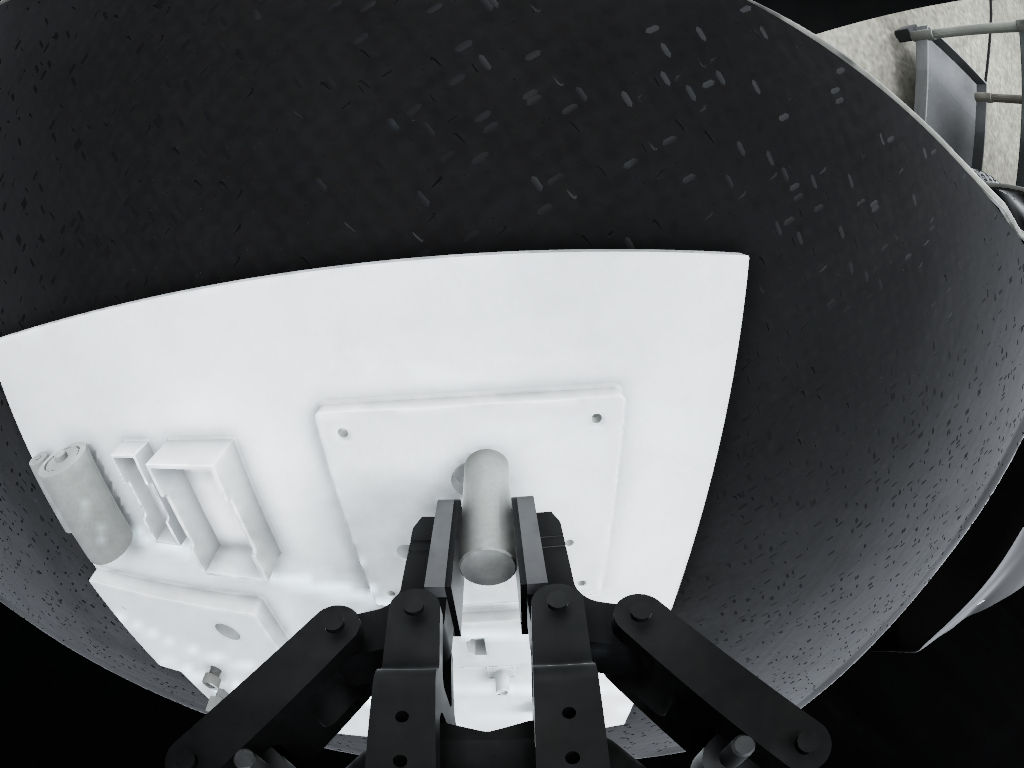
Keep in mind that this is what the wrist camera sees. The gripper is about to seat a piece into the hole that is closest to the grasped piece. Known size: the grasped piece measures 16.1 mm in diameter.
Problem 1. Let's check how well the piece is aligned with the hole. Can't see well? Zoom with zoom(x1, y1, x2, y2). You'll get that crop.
zoom(360, 410, 580, 630)
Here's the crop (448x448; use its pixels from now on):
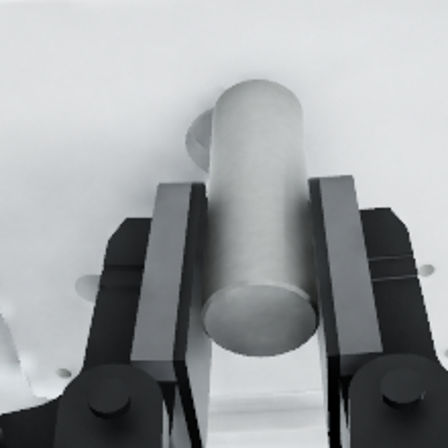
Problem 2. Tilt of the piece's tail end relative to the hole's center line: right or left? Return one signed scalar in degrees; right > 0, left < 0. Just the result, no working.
-1
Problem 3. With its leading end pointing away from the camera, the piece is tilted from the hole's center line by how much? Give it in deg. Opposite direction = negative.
1
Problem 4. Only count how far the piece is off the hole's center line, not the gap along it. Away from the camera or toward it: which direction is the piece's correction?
Away from the camera.
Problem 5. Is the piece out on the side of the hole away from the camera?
No
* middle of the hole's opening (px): [232, 143]
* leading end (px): [258, 115]
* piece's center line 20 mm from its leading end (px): [258, 186]
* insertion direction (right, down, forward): [-0.06, -0.43, 0.90]
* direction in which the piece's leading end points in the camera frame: [-0.05, -0.41, 0.91]
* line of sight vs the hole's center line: 38 degrees
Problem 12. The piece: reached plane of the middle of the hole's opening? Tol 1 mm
yes
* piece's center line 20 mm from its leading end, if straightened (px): [260, 187]
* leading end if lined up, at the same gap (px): [232, 145]
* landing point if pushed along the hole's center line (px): [258, 113]
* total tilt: 1 degree
